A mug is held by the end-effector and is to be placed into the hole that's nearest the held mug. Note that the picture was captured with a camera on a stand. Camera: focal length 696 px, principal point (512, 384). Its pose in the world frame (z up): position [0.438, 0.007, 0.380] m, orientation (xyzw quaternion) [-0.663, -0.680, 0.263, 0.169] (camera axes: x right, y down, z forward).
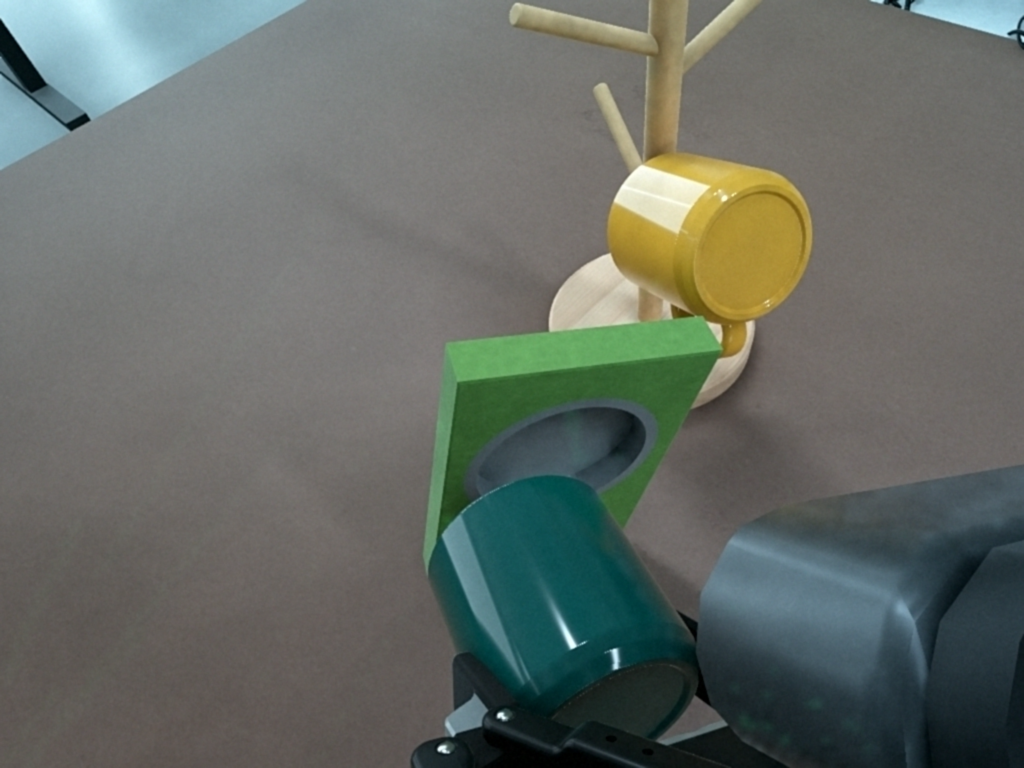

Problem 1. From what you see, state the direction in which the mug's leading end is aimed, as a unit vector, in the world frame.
[-0.86, -0.46, -0.24]

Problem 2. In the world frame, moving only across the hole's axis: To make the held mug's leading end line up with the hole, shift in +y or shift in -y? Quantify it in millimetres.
27 mm +y

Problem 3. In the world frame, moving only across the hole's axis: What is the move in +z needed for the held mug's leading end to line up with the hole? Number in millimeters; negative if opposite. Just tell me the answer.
-15

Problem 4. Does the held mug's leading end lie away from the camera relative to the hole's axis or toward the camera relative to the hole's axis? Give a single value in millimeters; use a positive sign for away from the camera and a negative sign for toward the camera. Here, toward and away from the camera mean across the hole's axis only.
-17

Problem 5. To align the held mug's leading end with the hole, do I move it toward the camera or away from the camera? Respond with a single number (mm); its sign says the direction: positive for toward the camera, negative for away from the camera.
-17

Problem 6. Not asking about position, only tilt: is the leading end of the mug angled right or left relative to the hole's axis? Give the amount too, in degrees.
9° left

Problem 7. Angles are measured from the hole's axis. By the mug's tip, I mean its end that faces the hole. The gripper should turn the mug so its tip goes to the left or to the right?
So the tip goes to the right.

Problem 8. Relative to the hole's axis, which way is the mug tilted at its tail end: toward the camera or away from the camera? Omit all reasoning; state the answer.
toward

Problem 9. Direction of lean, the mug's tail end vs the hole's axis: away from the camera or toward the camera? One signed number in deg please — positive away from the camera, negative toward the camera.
-13

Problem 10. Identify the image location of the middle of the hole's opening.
(562, 462)

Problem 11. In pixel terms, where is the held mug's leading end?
(518, 547)

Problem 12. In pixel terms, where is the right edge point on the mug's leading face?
(602, 504)

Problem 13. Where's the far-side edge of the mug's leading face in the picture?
(542, 595)

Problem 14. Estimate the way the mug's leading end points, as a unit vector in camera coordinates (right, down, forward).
[-0.37, -0.55, 0.75]

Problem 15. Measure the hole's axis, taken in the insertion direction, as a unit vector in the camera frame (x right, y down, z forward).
[-0.27, -0.76, 0.59]

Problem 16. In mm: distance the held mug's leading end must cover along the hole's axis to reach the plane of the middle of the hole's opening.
37 mm

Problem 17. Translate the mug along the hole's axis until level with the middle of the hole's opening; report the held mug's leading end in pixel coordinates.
(493, 465)
